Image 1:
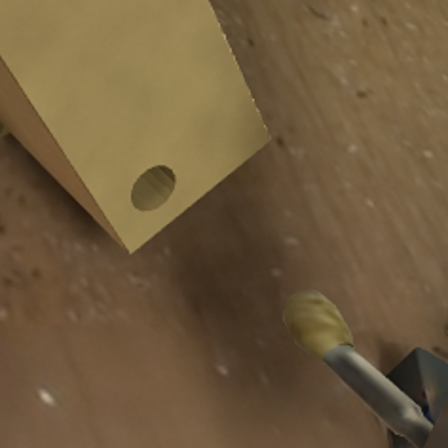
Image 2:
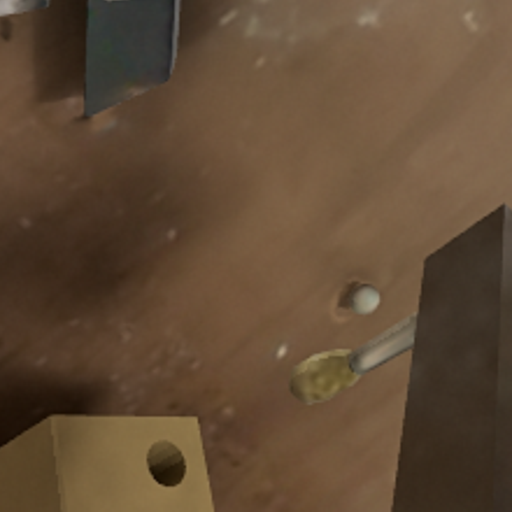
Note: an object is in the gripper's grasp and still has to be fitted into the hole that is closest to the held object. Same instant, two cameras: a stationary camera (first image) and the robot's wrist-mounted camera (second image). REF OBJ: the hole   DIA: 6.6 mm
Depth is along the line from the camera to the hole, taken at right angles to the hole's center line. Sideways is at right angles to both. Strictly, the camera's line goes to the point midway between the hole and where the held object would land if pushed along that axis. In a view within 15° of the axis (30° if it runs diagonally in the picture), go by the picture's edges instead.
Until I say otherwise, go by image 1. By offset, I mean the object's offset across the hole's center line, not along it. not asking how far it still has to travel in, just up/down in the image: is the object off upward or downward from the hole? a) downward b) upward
b
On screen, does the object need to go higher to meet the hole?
No
